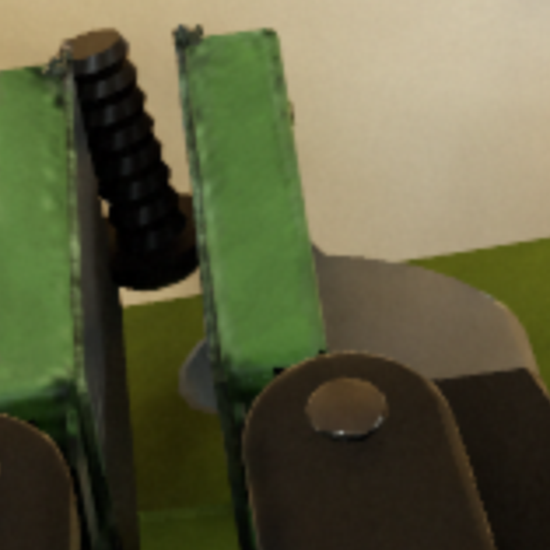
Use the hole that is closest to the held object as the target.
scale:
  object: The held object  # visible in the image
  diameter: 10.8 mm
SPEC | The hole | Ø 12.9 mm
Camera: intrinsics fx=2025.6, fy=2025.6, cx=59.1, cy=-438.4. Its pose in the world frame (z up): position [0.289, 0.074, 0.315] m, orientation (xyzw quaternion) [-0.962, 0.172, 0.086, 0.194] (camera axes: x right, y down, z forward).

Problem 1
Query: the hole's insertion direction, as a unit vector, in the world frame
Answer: [0.00, -0.84, -0.54]
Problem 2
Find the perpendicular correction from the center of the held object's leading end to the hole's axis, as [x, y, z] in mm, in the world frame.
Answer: [3.6, 1.9, -2.9]
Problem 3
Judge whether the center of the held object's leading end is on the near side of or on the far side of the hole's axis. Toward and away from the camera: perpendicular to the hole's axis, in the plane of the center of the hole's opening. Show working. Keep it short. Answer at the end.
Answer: Leading end at (164, 270), hole at (258, 356)
Gap along the axis ≈ 11.5 mm
Pushed straight in, it lands at (218, 396)
Its miss has a component of 19.1 px to the near side
Scale that way ≈ 6.96 px/mm
Offset = 19.1 / 6.96 = 2.7 mm
So: Near side
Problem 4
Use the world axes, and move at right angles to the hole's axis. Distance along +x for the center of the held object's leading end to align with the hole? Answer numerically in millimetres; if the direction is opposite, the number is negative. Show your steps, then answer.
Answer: Move right ≈ 4.2 mm, along [0.98, 0.10, -0.15]
Move to the far side ≈ 2.7 mm, along [-0.18, 0.53, -0.83]
x: 4.2 × 0.98 + 2.7 × -0.18 = 3.6 mm
So: +3.6
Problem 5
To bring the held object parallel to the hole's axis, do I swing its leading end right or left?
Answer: Right
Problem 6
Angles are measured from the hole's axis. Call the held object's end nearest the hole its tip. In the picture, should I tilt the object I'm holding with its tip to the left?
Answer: No
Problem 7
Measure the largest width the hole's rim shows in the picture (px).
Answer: 158 px
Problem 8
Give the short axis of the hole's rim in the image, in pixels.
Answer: 86 px
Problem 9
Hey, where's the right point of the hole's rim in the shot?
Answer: (330, 322)
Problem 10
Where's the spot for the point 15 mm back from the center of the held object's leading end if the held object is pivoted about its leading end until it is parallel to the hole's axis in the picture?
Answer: (92, 102)
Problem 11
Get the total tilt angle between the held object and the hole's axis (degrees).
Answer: 4 degrees
